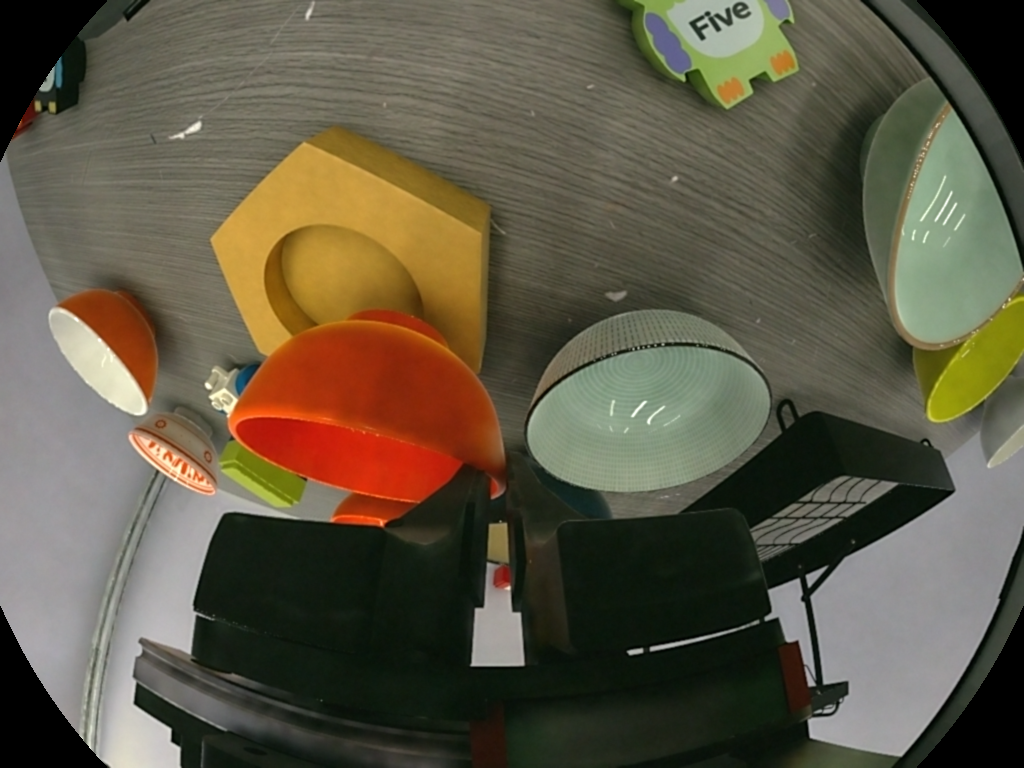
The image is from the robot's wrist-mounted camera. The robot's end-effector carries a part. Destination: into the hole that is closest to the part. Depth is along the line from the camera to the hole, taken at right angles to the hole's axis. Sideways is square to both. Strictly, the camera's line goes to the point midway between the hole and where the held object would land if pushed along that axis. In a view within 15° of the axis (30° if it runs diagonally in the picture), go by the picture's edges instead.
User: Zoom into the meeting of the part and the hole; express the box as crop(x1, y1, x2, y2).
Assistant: crop(190, 210, 600, 620)
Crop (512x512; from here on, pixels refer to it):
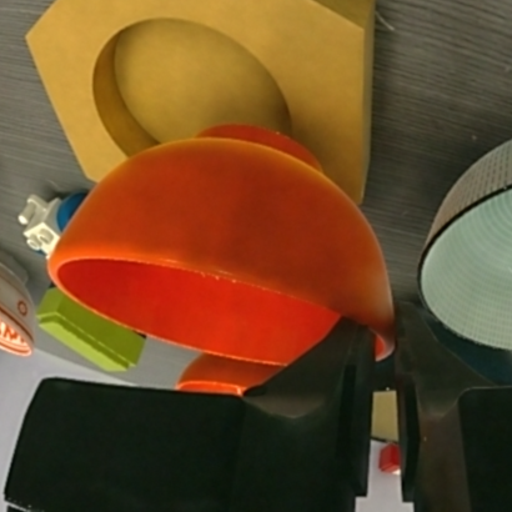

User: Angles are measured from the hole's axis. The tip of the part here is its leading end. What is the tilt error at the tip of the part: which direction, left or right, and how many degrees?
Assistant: Left, 7°

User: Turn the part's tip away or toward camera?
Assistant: away
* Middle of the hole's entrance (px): [185, 118]
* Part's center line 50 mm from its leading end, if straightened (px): [210, 283]
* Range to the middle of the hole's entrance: 17.9 cm
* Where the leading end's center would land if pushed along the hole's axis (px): [258, 156]
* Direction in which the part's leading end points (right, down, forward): [0.07, -0.88, 0.47]
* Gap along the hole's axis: 0.0054 m

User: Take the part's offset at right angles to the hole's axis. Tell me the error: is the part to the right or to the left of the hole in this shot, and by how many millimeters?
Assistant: To the right, 30.8 millimeters

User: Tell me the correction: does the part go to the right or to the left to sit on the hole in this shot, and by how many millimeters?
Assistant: To the left, 30.8 millimeters
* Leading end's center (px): [254, 166]

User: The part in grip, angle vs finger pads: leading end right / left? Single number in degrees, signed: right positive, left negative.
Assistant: 5
